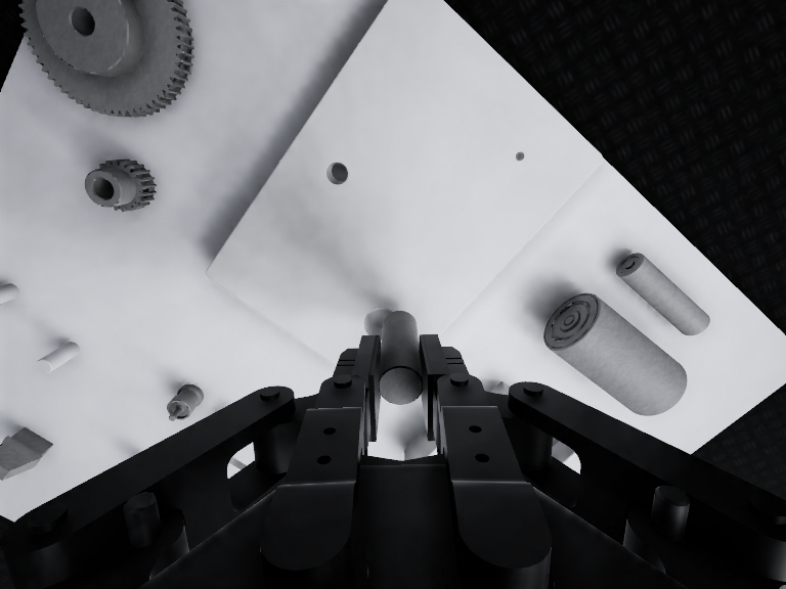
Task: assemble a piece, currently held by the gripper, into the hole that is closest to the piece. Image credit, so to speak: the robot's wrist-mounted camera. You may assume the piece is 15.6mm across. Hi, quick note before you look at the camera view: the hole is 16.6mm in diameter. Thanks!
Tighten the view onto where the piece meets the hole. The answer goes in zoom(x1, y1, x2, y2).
zoom(340, 270, 480, 410)
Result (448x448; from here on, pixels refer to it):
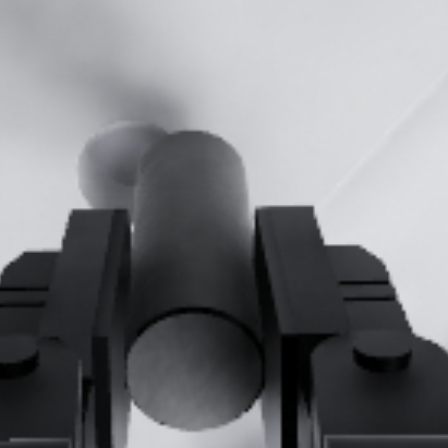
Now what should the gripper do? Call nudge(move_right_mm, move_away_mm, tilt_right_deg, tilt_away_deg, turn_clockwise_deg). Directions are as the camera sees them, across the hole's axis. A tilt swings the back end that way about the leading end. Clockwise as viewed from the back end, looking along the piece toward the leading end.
nudge(-8.6, 4.3, 0, 0, 0)
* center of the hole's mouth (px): [132, 173]
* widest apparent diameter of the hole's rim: 112 px
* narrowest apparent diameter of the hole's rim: 102 px
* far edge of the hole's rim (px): [130, 224]
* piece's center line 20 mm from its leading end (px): [192, 245]
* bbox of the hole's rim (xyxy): [76, 122, 189, 224]
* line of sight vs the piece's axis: 25°
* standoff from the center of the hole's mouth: 10.3 mm
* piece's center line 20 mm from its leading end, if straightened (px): [191, 244]
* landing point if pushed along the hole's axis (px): [191, 150]
